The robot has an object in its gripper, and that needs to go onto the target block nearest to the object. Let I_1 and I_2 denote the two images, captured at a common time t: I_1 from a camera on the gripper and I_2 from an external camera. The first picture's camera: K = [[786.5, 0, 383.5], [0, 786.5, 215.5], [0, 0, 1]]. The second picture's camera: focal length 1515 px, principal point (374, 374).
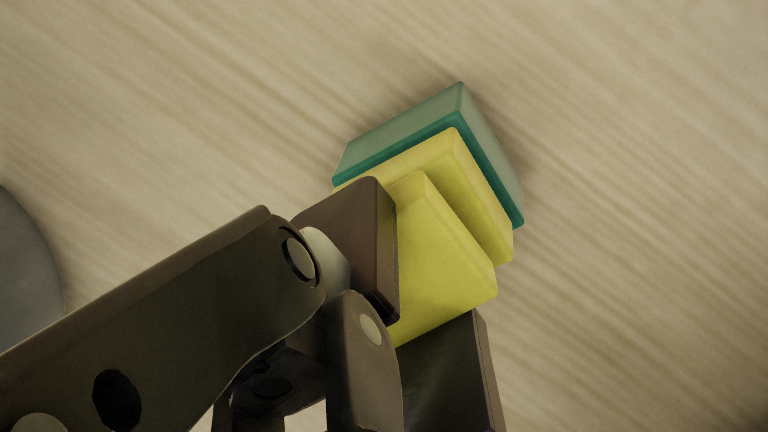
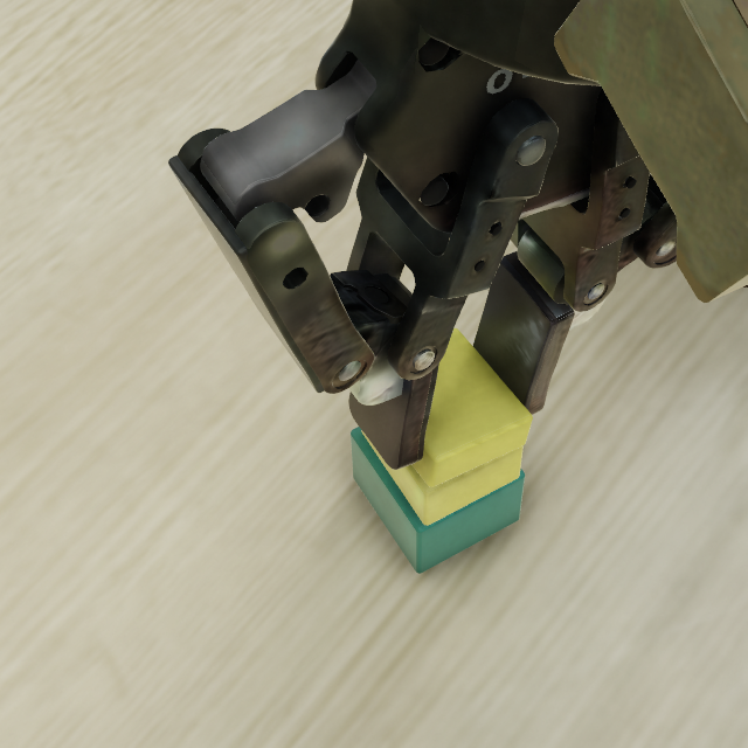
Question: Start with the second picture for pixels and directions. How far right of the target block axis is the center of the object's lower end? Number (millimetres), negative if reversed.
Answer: -0.2
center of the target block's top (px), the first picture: (416, 240)
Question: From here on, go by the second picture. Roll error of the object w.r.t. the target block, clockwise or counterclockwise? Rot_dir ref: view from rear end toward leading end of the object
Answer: counterclockwise
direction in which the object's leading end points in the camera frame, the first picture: [-0.01, -0.55, 0.83]
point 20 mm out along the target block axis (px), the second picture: (442, 373)
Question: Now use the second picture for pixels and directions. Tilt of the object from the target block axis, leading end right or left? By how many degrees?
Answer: left, 7 deg
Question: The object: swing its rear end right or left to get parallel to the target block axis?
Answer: left
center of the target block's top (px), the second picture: (441, 419)
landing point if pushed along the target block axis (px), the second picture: (439, 435)
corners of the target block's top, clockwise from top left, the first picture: (317, 220), (451, 151), (516, 260), (385, 319)
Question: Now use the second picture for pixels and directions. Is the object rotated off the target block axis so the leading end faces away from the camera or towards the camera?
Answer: towards
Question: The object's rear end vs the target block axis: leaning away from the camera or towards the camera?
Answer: away
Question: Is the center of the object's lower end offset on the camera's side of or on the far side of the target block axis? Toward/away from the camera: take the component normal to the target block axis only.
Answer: camera's side
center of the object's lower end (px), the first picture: (391, 253)
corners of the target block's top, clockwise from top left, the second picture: (357, 395), (455, 347), (526, 443), (425, 495)
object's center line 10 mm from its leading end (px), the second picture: (446, 393)
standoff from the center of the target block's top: 6.8 mm
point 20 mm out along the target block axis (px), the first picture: (407, 290)
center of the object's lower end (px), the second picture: (440, 420)
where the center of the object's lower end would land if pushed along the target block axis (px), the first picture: (395, 238)
